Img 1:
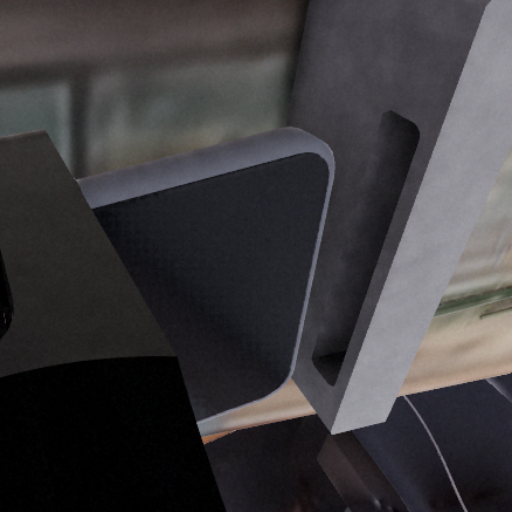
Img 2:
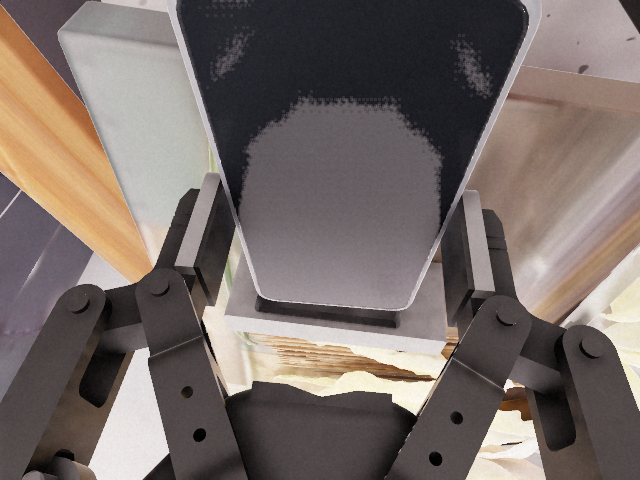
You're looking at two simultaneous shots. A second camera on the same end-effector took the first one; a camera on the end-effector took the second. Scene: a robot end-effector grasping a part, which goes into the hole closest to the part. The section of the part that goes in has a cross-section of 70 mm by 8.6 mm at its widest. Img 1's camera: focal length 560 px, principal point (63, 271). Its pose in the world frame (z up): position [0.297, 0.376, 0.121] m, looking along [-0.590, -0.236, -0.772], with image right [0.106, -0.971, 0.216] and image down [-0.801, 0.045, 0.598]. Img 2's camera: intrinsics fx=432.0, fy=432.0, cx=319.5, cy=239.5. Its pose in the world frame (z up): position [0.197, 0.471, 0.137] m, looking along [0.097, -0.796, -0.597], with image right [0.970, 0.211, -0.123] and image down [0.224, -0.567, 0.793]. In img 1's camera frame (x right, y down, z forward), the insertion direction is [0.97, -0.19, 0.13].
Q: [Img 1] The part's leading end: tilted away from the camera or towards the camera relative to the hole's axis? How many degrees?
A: Away, 4°

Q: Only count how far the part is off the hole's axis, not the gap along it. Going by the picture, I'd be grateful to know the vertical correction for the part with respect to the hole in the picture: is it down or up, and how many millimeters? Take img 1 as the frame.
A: Down, 1 mm

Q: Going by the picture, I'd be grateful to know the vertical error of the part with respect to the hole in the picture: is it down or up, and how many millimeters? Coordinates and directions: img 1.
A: Up, 1 mm

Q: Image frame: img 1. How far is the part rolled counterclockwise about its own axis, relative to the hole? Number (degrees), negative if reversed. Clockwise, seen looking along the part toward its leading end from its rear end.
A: 1

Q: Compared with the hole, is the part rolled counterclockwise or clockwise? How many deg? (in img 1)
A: Counterclockwise, 1°

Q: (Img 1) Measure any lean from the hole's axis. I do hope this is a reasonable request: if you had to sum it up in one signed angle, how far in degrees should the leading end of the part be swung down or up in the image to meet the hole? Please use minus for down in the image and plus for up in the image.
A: -5°

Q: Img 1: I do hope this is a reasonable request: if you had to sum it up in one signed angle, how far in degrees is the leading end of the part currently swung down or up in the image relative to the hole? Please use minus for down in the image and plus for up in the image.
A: +5°

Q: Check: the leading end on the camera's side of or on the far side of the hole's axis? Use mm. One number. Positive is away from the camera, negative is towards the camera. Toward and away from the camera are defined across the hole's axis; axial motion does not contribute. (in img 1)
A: -2

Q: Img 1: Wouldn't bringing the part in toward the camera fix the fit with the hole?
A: No
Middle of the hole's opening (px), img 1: (355, 268)
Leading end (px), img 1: (303, 274)
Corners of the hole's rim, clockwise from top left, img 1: (384, 106), (423, 128), (333, 390), (310, 361)
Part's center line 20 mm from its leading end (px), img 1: (223, 299)
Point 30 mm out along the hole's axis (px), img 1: (231, 294)
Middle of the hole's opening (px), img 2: (327, 310)
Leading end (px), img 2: (333, 298)
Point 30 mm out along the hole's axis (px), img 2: (330, 278)
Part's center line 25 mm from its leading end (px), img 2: (334, 274)
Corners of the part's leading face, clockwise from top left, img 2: (269, 284), (398, 295), (398, 312), (266, 301)
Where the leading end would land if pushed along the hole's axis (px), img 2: (331, 311)
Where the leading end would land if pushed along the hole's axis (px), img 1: (358, 262)
